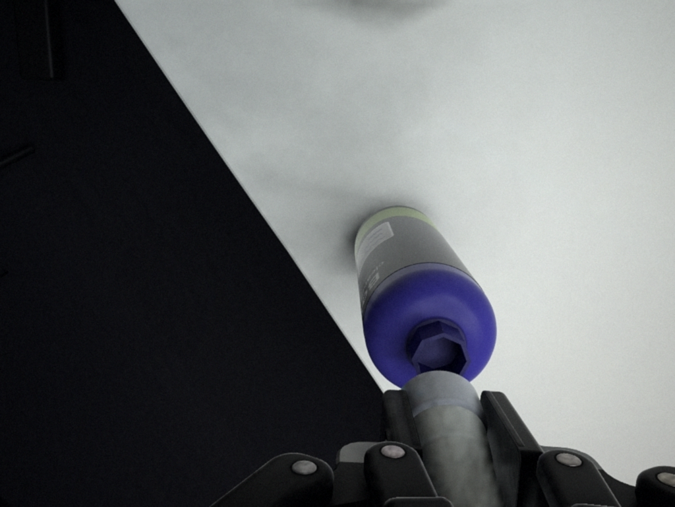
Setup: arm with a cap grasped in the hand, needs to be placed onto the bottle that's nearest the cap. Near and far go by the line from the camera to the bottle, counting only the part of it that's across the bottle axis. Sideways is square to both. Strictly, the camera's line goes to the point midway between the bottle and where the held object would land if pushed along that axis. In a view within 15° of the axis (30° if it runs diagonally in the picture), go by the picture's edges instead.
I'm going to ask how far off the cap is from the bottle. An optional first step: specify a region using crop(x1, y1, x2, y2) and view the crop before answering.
crop(310, 257, 560, 507)
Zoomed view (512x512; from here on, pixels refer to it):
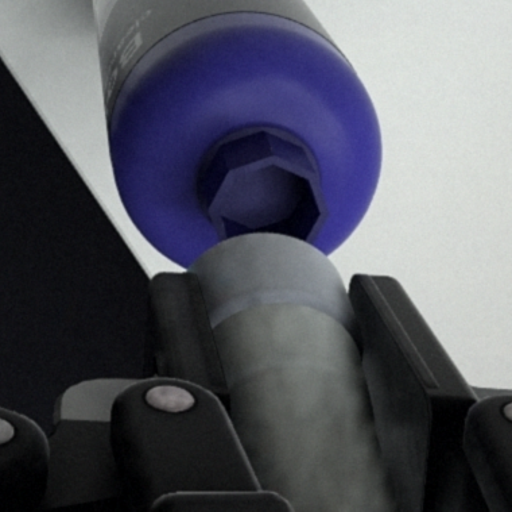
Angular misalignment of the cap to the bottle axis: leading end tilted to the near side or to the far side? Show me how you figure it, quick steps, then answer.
If it were straight, the cap would be seen about 31° from end-on
It's seen about 37° from end-on
Its rear end leans 37 - 31 = 6° to the far side, so its leading end points to the near side
So: near side
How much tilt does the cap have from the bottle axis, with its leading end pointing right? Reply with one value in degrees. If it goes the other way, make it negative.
+3
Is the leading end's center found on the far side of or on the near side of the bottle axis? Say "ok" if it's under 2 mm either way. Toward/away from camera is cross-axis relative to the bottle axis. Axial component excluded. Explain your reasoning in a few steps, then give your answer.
Leading end at (258, 305), bottle at (268, 211)
Gap along the axis ≈ 23.9 mm
Pushed straight on, it lands at (235, 230)
Its miss has a component of 7.0 px to the far side
Scale that way ≈ 5.56 px/mm
Offset = 7.0 / 5.56 = 1.3 mm
So: ok
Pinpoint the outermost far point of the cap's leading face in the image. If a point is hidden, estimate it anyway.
(283, 372)
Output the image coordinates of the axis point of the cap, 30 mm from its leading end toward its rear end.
(294, 454)
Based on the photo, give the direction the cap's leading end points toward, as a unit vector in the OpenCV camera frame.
[0.01, -0.36, 0.93]
